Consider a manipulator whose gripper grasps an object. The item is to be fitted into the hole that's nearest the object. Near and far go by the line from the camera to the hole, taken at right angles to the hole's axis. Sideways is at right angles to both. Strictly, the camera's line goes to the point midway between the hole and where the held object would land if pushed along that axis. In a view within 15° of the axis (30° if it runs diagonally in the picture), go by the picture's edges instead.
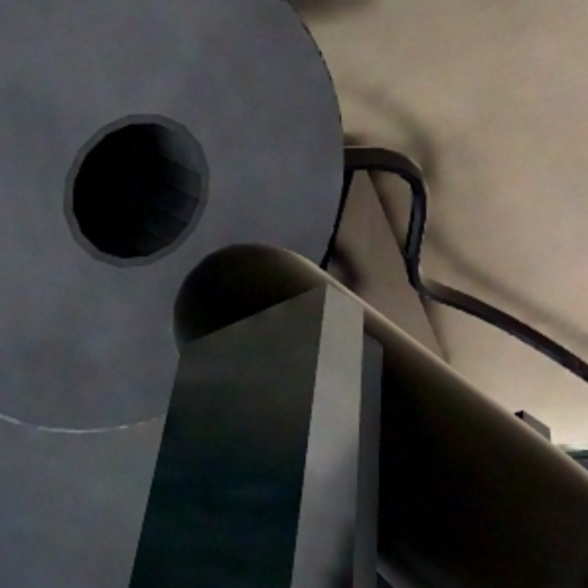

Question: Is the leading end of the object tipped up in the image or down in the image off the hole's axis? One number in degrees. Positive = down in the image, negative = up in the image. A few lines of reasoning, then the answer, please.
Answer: Leading end at [227, 301]
30 mm back along its center line: [395, 447]
If it were straight, that would be at [413, 420]
The difference has a component of 32.9 px down in the image
At about 13.26 px/mm, that's 32.9 / 13.26 = 2.5 mm
Its back end leans asin(2.5 / 30) = 5° that way, so its leading end points up in the image
Answer: -5
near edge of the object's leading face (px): [178, 273]
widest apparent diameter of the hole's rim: 142 px
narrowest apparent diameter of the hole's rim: 123 px
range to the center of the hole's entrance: 13.3 cm
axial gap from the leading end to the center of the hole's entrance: 25.7 mm
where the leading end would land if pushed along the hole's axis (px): [123, 234]
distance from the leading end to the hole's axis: 5.5 mm
